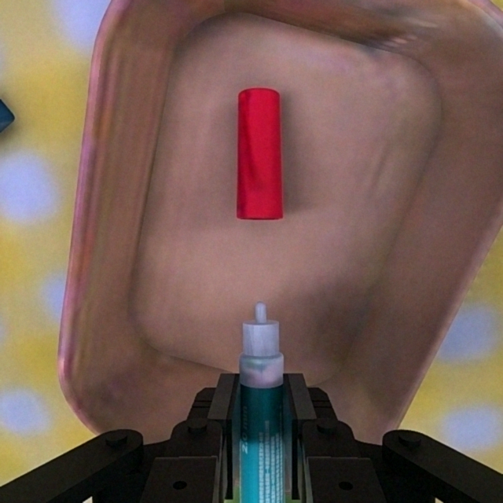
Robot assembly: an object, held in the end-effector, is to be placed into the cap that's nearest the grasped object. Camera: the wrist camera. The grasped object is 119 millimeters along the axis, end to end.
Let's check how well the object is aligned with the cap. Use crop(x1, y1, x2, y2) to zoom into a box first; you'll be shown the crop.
crop(80, 170, 350, 440)
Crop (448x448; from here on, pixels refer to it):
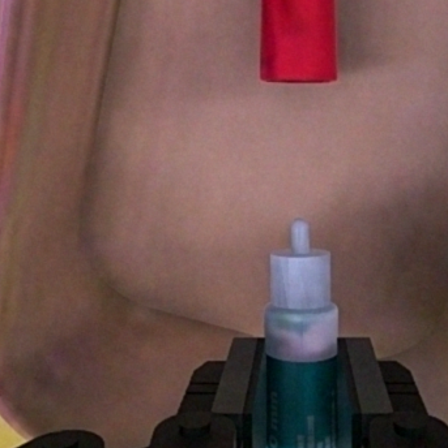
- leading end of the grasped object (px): x=299, y=217
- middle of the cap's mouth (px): x=298, y=81
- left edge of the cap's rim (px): x=265, y=81
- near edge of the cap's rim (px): x=298, y=79
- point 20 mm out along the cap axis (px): x=299, y=177
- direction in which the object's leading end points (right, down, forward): [-0.01, -1.00, 0.01]
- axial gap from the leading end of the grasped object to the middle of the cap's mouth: 28 mm
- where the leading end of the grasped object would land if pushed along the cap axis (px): x=299, y=80
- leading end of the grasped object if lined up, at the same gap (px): x=299, y=216
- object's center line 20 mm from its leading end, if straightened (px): x=299, y=313

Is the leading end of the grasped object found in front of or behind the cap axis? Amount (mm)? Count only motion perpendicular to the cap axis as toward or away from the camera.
Hard to tell from this view: somewhere between 8 mm in front and 16 mm behind. A closer look or another angle would help.

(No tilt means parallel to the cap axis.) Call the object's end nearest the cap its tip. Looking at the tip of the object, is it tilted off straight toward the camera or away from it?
Away

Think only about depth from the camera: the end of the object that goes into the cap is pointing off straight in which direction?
Away from the camera
